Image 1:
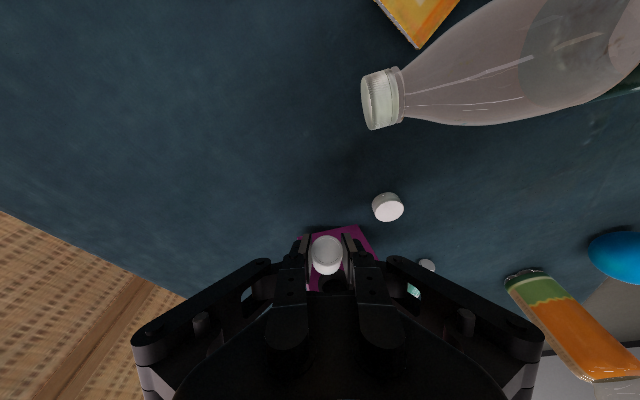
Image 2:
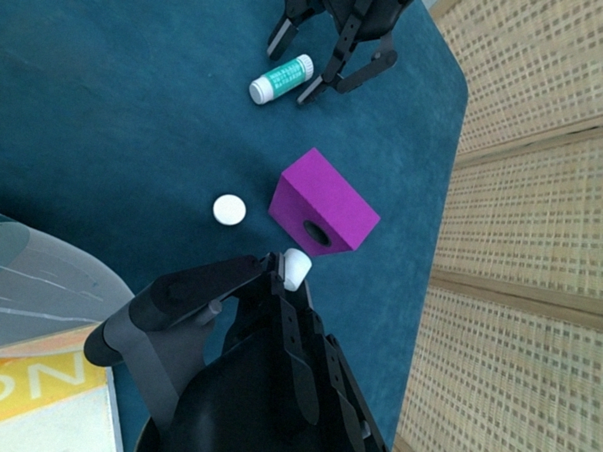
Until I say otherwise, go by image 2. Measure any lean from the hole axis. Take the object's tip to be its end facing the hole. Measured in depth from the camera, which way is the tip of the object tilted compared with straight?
Away from the camera

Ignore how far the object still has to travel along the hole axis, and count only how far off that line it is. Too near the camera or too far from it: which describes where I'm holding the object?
Too far from it.

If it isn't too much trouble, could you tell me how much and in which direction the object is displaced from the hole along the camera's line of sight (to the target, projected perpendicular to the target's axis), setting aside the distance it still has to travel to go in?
12.0 mm away from the camera

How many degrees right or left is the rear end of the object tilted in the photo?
7° right.
